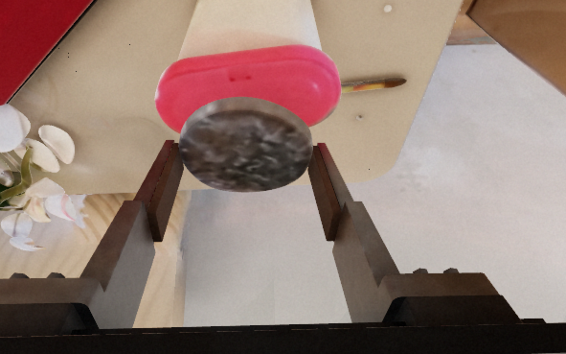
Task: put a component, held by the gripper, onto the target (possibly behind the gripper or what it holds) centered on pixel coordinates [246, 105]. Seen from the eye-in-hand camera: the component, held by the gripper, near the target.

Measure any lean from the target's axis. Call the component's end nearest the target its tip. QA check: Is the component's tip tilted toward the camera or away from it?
The tip is tilted 5° toward the camera.
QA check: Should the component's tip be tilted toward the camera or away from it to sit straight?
The tip should be tilted 5° away from the camera.
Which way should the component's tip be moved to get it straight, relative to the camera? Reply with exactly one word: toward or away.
away
